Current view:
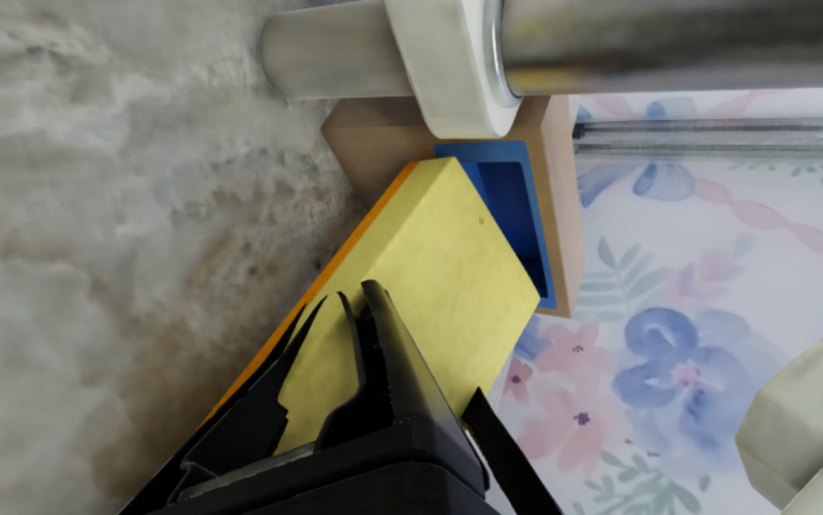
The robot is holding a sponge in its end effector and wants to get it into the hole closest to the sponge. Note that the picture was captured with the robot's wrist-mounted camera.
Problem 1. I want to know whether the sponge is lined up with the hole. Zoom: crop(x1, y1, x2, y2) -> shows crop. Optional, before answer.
crop(250, 0, 660, 410)
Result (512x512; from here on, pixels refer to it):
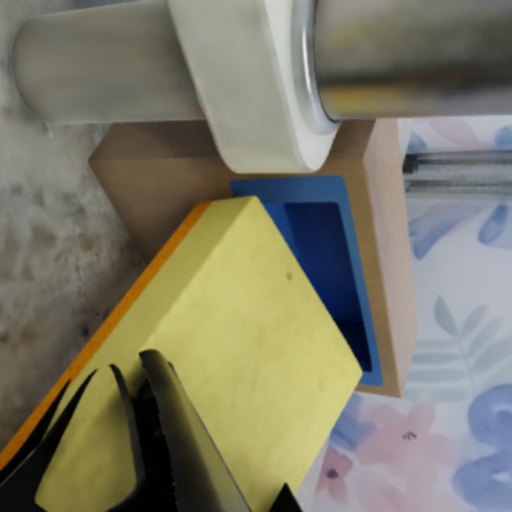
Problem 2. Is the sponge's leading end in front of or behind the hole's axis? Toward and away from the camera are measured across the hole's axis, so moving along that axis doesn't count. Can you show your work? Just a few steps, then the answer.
Leading end at (288, 290), hole at (316, 297)
Gap along the axis ≈ 4.6 mm
Pushed straight in, it lands at (293, 277)
Its miss has a component of 11.0 px toward the viewer
Scale that way ≈ 2.13 px/mm
Offset = 11.0 / 2.13 = 5.2 mm
So: In front
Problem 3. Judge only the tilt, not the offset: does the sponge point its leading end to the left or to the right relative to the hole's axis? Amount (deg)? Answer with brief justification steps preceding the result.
Leading end at (288, 290)
30 mm back along its center line: (231, 377)
If it were straight, that would be at (253, 382)
The difference has a component of 23.0 px to the left
At about 3.98 px/mm, that's 23.0 / 3.98 = 5.8 mm
Its back end leans asin(5.8 / 30) = 11° that way, so its leading end points to the right
So: Right, 11°
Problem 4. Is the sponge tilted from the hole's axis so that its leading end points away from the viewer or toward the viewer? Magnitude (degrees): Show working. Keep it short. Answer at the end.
If it were straight, the sponge would be seen about 54° from end-on
It's seen about 62° from end-on
Its back end leans 62 - 54 = 8° away from the viewer, so its leading end points toward the viewer
So: Toward, 8°
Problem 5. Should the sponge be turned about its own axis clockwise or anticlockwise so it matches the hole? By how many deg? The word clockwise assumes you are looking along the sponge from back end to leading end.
Clockwise, 14°
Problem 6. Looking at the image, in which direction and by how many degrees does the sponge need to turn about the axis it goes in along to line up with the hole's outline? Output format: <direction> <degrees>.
clockwise 14
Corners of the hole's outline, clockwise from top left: (244, 201), (338, 202), (374, 372), (302, 362)
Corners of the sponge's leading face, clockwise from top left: (198, 196), (258, 193), (367, 371), (310, 359)
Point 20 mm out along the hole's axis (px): (296, 355)
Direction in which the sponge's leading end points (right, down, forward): [0.54, -0.76, 0.36]
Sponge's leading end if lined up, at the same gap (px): (312, 309)
